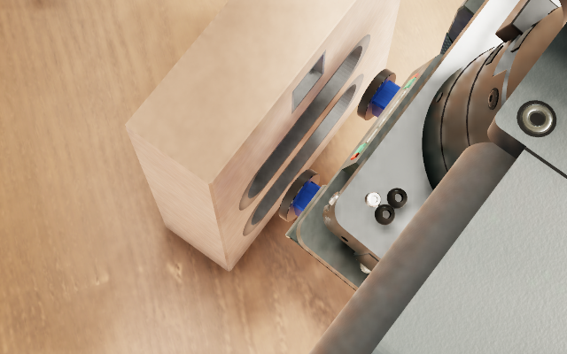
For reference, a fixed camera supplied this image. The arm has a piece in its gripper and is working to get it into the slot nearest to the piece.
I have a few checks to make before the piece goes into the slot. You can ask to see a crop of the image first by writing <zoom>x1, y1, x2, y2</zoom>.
<zoom>120, 0, 420, 300</zoom>
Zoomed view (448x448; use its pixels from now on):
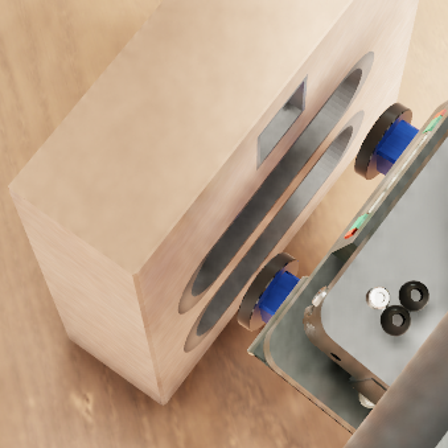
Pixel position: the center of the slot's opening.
(278,181)
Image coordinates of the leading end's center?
(320,211)
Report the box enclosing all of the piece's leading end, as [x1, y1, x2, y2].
[236, 102, 400, 321]
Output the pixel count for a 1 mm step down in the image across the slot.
3.8
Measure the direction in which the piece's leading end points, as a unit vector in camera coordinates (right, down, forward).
[-0.80, -0.53, 0.28]
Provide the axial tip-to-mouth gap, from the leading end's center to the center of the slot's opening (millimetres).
13.7
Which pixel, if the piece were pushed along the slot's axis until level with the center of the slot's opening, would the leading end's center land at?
(278,182)
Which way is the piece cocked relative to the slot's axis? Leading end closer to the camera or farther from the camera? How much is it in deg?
5° farther
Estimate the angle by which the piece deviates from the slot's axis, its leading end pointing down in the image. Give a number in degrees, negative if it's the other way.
1
